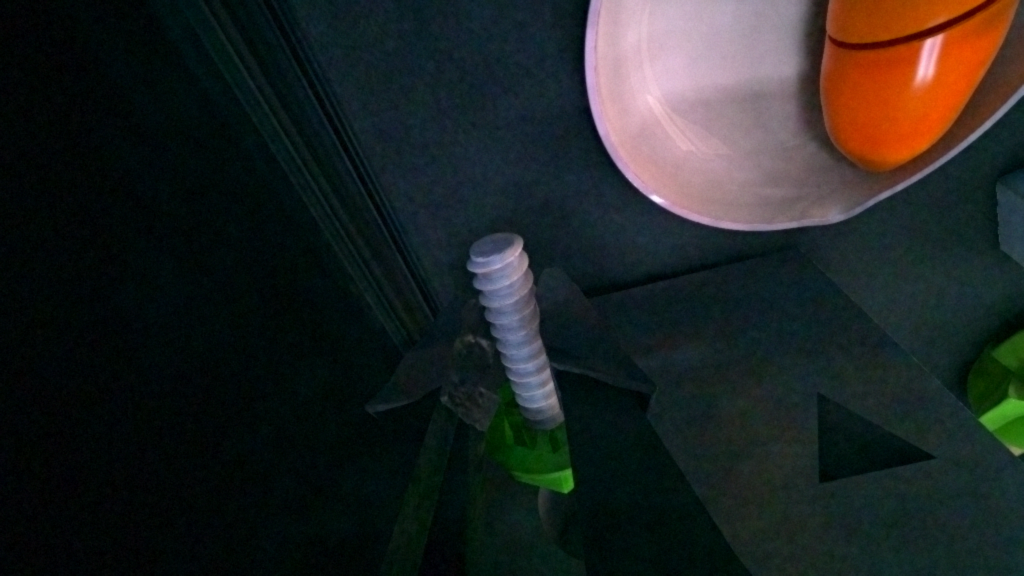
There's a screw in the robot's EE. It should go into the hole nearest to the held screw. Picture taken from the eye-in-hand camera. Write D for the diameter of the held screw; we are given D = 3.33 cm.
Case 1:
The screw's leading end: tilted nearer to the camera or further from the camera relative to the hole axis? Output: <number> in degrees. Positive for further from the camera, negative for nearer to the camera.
-7

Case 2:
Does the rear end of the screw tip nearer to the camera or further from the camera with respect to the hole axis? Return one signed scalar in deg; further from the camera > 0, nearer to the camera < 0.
7

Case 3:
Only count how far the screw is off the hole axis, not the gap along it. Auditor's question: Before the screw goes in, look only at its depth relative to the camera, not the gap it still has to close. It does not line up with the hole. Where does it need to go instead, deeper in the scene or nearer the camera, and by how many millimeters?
Nearer the camera, 2.1 mm

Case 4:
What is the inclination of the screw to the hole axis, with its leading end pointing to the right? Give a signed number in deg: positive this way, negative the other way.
1

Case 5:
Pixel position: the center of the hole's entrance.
(598, 497)

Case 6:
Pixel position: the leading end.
(557, 446)

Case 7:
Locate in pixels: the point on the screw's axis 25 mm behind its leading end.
(534, 376)

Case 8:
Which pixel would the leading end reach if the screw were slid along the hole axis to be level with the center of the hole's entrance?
(573, 496)
